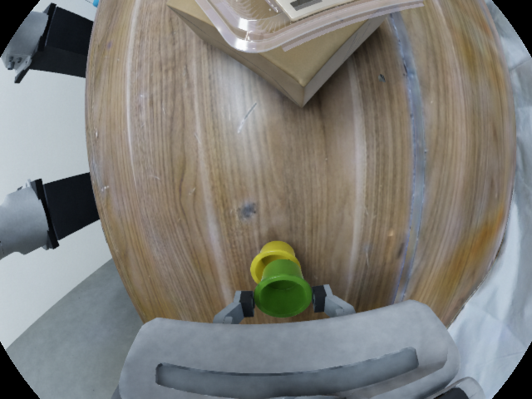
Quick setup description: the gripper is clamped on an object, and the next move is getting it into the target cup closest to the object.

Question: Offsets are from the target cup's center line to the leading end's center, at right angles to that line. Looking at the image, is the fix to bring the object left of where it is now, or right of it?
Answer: The fix is to bring it left.
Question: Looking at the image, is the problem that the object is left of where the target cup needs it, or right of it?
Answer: It's right of it.
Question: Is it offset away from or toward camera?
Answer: Toward
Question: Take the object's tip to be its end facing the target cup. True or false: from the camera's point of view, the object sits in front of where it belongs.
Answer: True
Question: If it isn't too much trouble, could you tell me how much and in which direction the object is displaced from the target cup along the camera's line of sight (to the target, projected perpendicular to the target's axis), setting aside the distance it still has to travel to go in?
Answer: 6.6 mm toward the camera
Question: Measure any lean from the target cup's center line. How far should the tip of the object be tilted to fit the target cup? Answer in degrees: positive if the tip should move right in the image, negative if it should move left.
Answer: +3°
